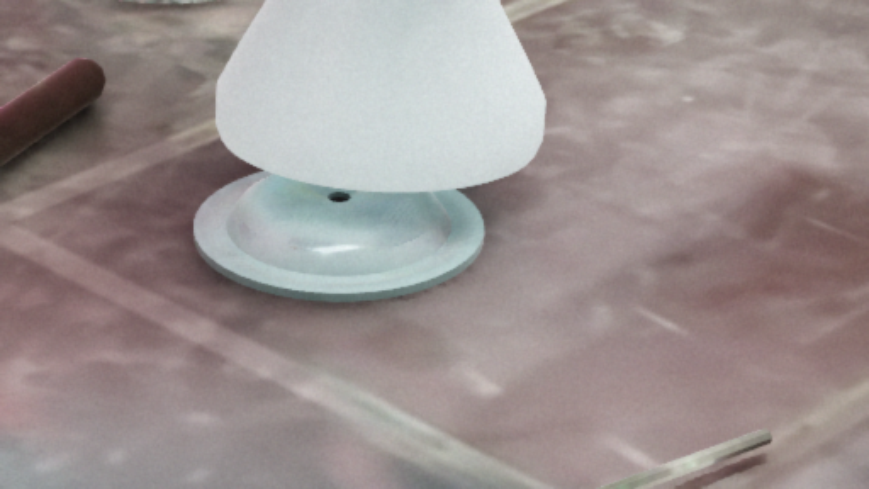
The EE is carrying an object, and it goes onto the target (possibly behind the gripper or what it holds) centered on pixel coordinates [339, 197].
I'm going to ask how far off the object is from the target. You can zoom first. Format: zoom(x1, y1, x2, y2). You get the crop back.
zoom(70, 0, 530, 460)
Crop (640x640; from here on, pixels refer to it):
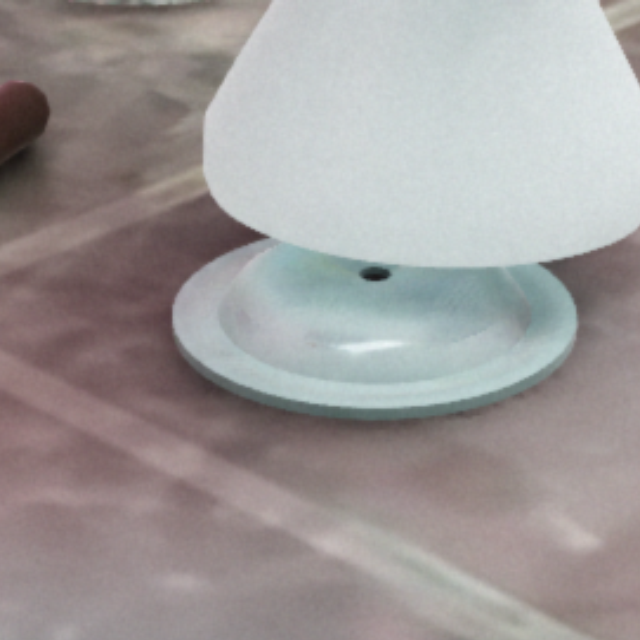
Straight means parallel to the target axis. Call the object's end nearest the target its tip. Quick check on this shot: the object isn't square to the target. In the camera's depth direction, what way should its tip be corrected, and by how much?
Away from the camera, 5°
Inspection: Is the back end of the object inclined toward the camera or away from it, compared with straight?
The back end is inclined 5° away from the camera.
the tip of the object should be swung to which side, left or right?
right
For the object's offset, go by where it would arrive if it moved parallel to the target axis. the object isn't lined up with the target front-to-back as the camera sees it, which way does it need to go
forward, toward the camera
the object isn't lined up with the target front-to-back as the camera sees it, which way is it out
back, away from the camera
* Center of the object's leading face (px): (430, 188)
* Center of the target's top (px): (375, 274)
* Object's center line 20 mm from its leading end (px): (438, 38)
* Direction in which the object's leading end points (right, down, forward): [-0.05, 0.93, 0.37]
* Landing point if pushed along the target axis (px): (430, 222)
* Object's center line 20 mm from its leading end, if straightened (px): (432, 43)
